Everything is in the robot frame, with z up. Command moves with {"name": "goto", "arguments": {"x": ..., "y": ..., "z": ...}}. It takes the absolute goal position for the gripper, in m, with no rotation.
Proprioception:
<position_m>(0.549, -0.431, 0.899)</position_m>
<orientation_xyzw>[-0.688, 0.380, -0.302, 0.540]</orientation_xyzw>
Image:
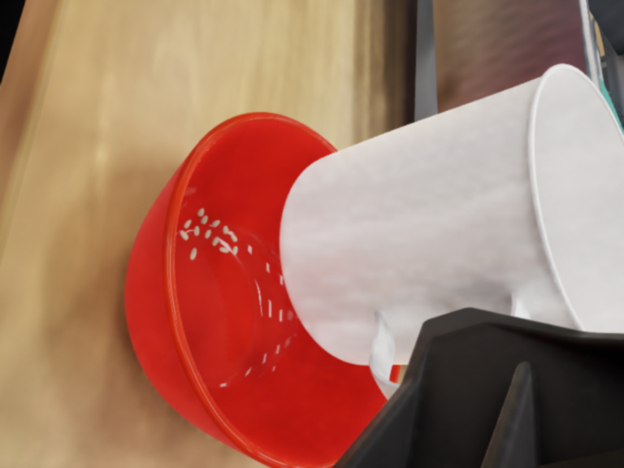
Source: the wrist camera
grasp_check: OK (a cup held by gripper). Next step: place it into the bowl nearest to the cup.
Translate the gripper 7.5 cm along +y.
{"name": "goto", "arguments": {"x": 0.549, "y": -0.356, "z": 0.899}}
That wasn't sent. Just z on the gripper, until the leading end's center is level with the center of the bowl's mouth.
{"name": "goto", "arguments": {"x": 0.549, "y": -0.431, "z": 0.891}}
